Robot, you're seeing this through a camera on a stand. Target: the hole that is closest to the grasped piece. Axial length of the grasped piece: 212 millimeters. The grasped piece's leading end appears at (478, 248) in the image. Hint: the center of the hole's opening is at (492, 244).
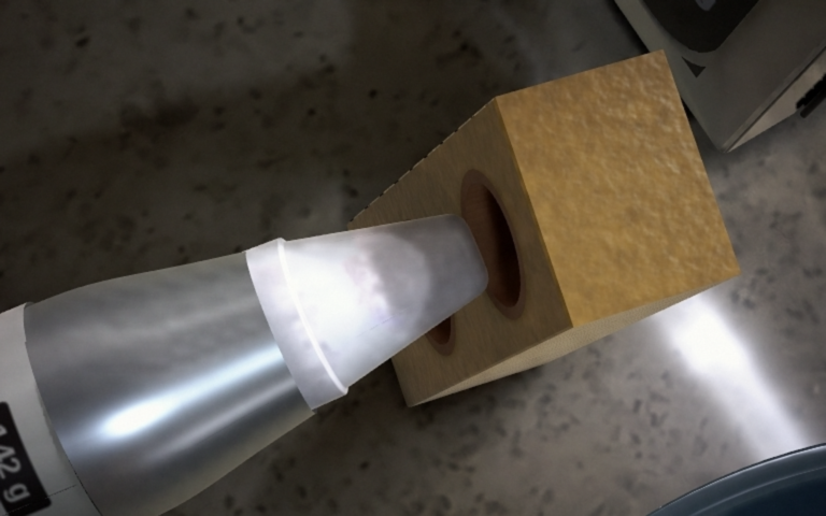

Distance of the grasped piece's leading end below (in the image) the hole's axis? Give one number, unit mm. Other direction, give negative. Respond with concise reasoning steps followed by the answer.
Leading end at (478, 248), hole at (492, 244)
Gap along the axis ≈ 3.2 mm
Pushed straight in, it lands at (491, 244)
Its miss has a component of 0.5 px toward the top of the picture
Scale that way ≈ 4.71 px/mm
Offset = 0.5 / 4.71 = 0.1 mm
=> -0.1

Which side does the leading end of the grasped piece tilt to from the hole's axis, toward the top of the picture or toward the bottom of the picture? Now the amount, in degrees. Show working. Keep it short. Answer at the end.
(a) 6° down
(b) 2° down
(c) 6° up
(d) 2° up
Leading end at (478, 248)
50 mm back along its center line: (260, 338)
If it were straight, that would be at (257, 315)
The difference has a component of 22.8 px toward the bottom of the picture
At about 4.78 px/mm, that's 22.8 / 4.78 = 4.8 mm
Its tail end leans asin(4.8 / 50) = 6° that way, so its leading end points toward the top of the picture
=> c

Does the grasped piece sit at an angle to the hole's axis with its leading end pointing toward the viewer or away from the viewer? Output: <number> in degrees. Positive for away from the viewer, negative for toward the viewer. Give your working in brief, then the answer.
If it were straight, the grasped piece would be seen about 71° from end-on
It's seen about 91° from end-on
Its tail end leans 91 - 71 = 20° away from the viewer, so its leading end points toward the viewer
=> -20

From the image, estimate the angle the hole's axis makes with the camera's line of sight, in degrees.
71

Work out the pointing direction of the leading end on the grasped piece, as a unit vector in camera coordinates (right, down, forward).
[0.92, -0.38, -0.04]

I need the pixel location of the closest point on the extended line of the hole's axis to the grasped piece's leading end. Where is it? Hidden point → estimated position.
(479, 248)
